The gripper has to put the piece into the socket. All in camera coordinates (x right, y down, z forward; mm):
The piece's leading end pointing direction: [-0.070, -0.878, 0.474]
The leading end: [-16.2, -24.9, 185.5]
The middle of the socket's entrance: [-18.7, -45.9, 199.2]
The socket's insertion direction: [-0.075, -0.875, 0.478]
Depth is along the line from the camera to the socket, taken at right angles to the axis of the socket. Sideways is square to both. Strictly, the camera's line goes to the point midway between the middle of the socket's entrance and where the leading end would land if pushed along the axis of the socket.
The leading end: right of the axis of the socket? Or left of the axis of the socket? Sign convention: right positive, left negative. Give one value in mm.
0.5
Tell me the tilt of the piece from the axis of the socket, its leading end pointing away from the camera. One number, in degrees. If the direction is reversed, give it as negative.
0
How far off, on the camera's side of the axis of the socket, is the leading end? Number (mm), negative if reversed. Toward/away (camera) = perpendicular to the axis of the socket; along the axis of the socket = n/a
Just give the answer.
2.0
